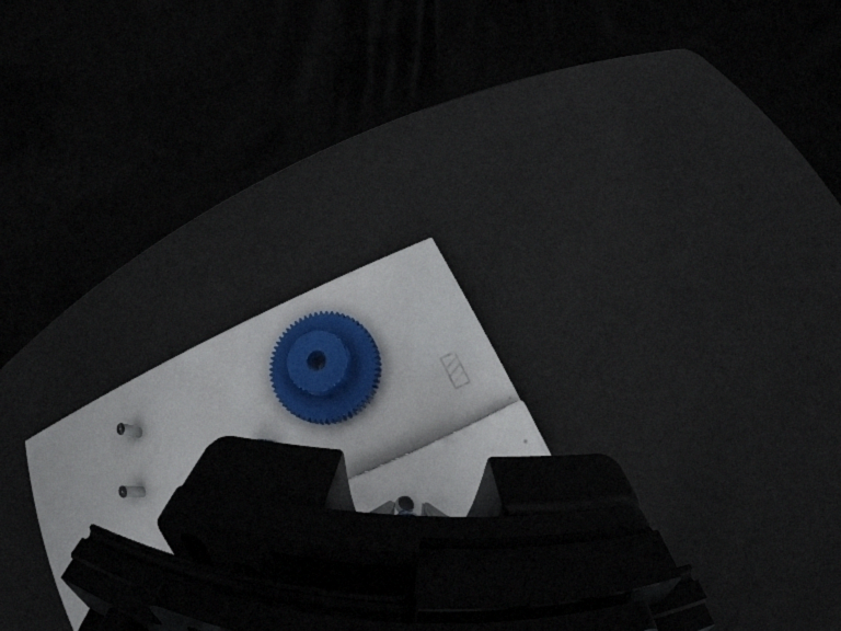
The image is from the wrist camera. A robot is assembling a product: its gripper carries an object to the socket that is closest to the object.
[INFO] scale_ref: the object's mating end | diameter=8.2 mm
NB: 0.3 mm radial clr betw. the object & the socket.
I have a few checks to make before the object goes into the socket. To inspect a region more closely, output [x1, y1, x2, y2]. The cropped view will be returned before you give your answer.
[340, 460, 450, 570]
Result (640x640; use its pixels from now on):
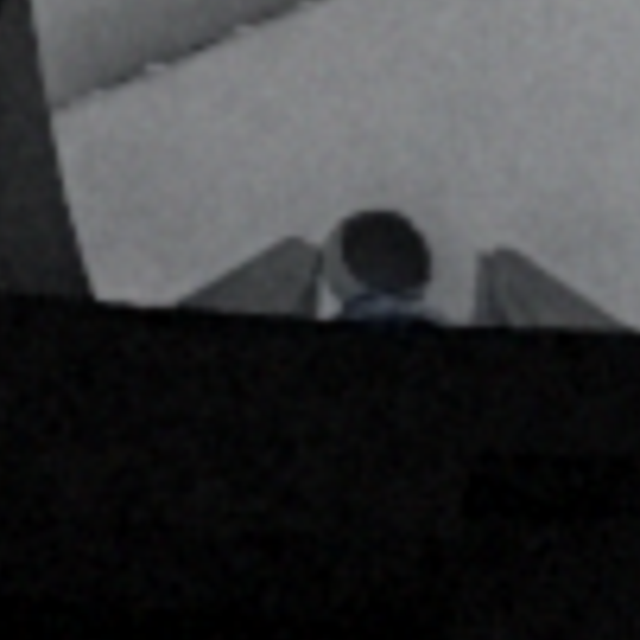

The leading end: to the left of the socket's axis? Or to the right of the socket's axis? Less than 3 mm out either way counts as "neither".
neither

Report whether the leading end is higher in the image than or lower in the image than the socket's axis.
Lower
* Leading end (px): [381, 337]
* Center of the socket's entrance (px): [375, 263]
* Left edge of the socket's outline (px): [321, 261]
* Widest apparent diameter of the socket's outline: 108 px
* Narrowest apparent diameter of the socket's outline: 103 px
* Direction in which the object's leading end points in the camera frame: [-0.06, 0.36, 0.93]
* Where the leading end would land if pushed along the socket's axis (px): [391, 320]
